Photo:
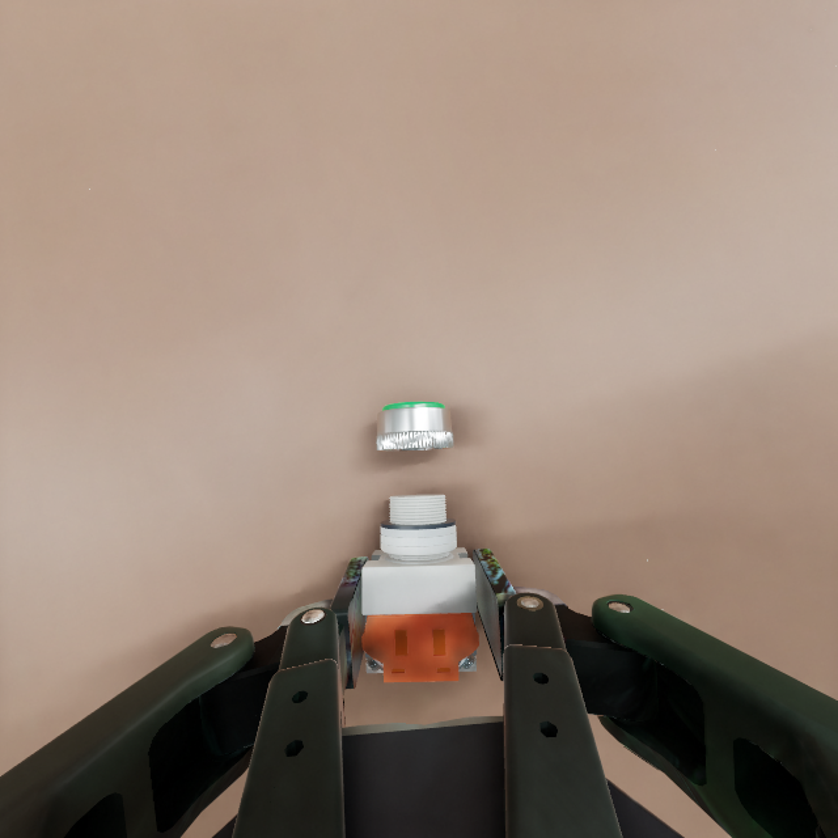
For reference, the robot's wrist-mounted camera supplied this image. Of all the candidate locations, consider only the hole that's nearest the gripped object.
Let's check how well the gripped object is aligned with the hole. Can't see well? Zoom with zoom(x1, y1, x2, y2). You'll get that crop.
zoom(220, 380, 580, 740)
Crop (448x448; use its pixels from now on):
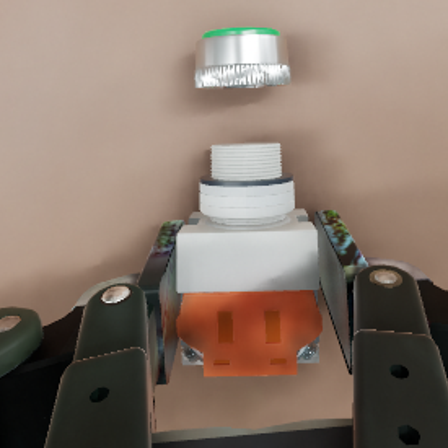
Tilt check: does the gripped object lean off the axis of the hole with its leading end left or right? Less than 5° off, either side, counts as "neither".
neither
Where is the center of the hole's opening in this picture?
(243,86)
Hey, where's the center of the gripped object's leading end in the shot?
(245,144)
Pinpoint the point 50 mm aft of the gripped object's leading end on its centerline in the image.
(250,327)
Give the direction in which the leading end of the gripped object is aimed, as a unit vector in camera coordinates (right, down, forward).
[-0.03, -0.98, 0.18]
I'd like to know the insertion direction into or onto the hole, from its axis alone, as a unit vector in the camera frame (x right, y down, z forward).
[-0.04, -0.99, 0.11]
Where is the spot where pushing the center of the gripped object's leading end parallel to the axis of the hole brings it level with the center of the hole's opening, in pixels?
(243,87)
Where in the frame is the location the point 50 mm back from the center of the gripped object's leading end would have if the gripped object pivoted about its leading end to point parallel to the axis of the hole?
(252,320)
